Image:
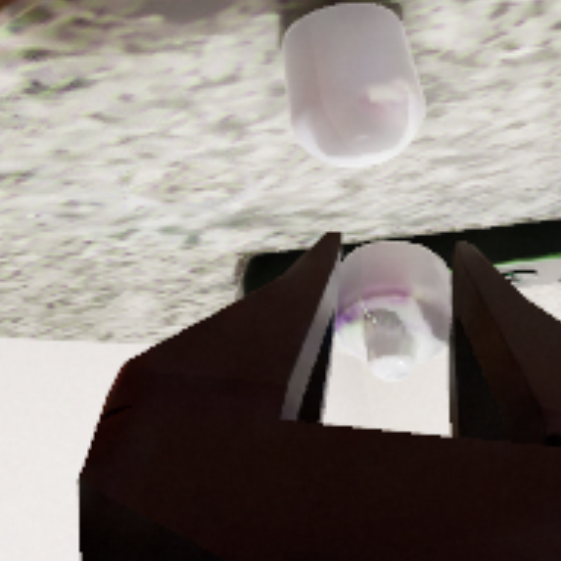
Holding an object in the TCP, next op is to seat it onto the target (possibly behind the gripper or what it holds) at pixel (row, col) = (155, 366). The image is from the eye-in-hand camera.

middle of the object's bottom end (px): (394, 278)
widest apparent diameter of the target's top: 79 px
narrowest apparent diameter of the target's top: 28 px
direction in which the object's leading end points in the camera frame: [0.08, -0.60, 0.80]
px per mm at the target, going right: 4.7
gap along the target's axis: 28.0 mm
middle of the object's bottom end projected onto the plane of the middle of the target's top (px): (366, 147)
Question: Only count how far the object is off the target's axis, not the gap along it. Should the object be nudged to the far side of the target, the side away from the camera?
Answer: Yes
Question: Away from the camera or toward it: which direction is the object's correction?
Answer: Away from the camera.
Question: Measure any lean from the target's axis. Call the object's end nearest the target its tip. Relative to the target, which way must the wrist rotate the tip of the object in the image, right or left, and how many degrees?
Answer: Left, 10 degrees
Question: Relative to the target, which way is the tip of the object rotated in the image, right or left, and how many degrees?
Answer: Right, 10 degrees
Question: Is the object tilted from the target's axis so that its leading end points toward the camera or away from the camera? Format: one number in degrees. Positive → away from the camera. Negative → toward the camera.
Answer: 29
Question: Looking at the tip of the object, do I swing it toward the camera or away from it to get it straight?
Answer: Toward
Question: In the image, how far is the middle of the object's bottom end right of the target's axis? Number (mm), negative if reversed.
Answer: 0.5
